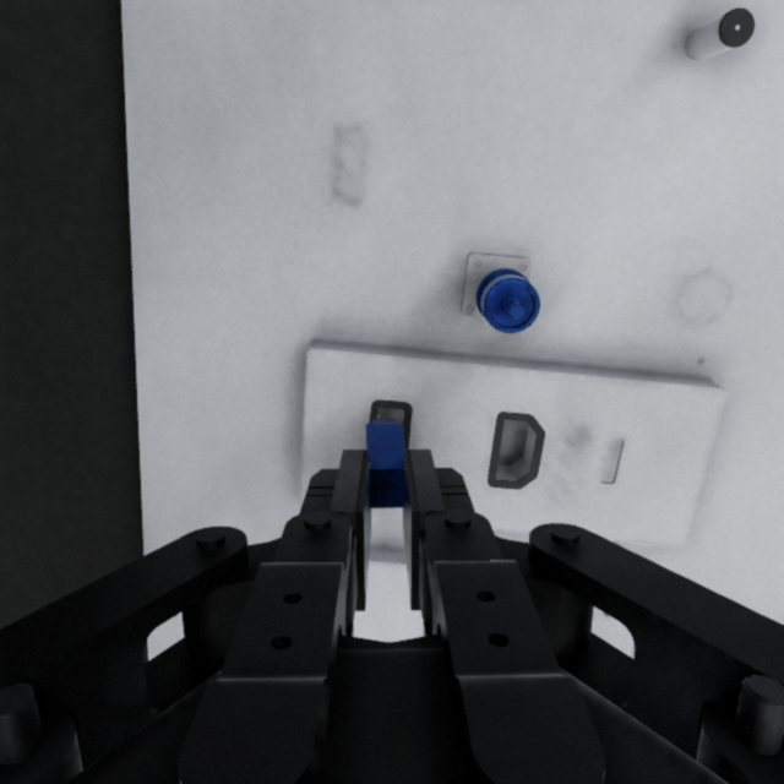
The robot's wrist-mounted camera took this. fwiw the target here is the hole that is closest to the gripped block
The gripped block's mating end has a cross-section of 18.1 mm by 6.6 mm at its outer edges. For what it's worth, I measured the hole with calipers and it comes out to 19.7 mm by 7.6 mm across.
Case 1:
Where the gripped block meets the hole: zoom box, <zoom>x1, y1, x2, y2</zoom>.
<zoom>330, 370, 470, 510</zoom>
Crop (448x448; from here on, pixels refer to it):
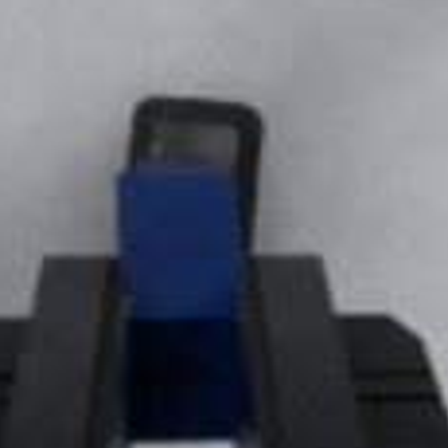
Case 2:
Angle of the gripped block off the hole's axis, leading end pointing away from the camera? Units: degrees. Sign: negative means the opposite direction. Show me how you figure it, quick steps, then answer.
If it were straight, the gripped block would be seen about 23° from end-on
It's seen about 20° from end-on
Its tail end leans 23 - 20 = 3° closer to the camera, so its leading end points farther from the camera
Answer: +3
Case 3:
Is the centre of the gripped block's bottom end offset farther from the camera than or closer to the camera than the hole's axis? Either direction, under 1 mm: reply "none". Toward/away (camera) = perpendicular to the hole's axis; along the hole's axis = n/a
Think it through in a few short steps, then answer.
Leading end at (174, 254), hole at (188, 225)
Gap along the axis ≈ 8.2 mm
Pushed straight in, it lands at (178, 218)
Its miss has a component of 5.9 px closer to the camera
Scale that way ≈ 10.32 px/mm
Offset = 5.9 / 10.32 = 0.6 mm
Answer: none
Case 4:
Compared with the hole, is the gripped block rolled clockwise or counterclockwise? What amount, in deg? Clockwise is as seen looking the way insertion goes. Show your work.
Across its leading end, its midline runs from (136, 256) to (212, 253)
Matched to the hole, that would run from (136, 252) to (212, 257)
So it's rolled about 6° counterclockwise
Answer: counterclockwise, 6 degrees
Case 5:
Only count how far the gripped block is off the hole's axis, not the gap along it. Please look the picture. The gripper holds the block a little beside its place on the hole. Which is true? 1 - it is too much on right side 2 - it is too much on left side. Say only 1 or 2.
2
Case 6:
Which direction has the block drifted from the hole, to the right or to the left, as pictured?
It has drifted to the left.
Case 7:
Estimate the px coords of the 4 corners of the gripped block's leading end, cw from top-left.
(134, 155), (210, 153), (213, 351), (139, 353)
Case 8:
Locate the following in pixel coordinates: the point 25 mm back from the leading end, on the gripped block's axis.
(182, 368)
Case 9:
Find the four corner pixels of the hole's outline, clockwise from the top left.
(154, 119), (240, 126), (220, 328), (137, 321)
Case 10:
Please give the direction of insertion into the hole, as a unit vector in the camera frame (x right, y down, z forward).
[0.03, -0.31, 0.95]
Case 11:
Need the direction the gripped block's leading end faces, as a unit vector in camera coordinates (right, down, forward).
[-0.04, -0.25, 0.97]
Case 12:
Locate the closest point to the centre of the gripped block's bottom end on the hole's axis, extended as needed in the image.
(185, 262)
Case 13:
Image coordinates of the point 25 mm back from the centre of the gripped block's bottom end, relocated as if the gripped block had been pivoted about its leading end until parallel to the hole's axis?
(161, 388)
